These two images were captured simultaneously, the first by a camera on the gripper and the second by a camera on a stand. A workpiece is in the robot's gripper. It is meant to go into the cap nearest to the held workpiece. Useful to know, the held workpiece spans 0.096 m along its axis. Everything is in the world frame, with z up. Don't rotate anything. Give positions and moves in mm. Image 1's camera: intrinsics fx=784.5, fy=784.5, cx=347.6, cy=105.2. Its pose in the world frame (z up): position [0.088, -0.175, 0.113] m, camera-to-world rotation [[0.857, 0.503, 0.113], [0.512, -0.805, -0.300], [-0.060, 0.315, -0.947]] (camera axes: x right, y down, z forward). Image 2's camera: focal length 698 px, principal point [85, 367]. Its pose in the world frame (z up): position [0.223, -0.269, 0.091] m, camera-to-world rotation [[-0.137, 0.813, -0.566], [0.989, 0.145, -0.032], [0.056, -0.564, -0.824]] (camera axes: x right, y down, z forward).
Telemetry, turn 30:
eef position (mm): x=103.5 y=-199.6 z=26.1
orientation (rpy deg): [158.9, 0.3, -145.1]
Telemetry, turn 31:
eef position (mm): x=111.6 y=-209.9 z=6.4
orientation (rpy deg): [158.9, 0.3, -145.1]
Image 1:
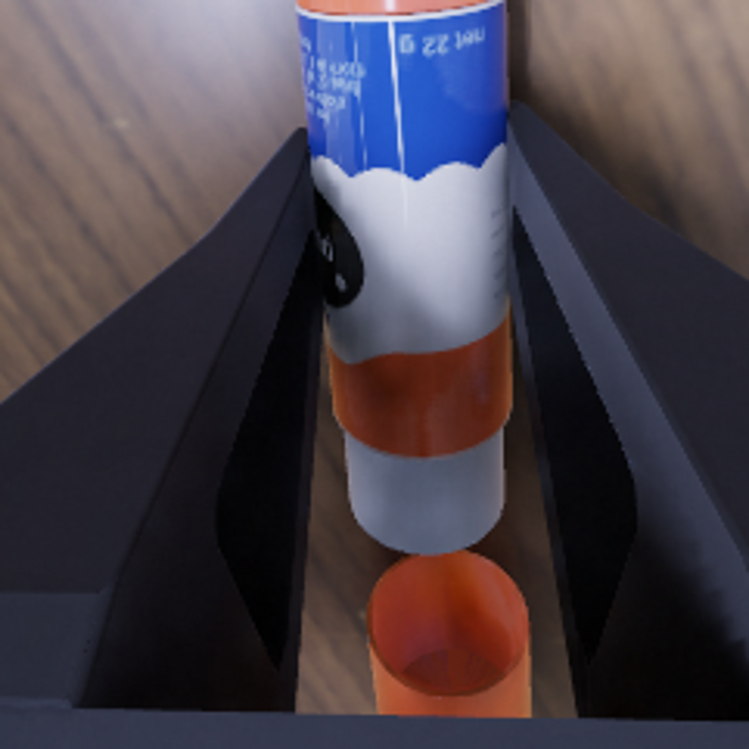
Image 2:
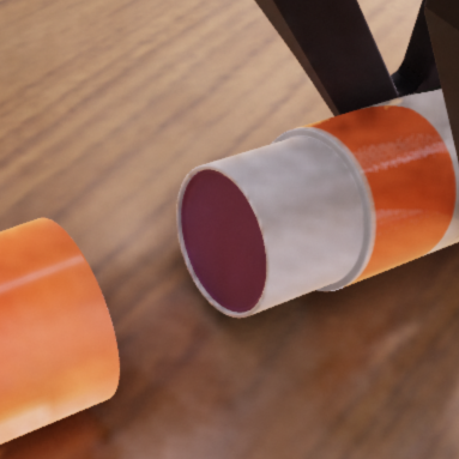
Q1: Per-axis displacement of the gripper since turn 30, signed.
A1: x=8.1 y=-10.3 z=-19.7
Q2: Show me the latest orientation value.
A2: [158.9, 0.3, -145.1]
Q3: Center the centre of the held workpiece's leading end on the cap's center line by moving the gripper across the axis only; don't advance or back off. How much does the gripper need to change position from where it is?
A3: x=1.3 y=1.0 z=-0.3
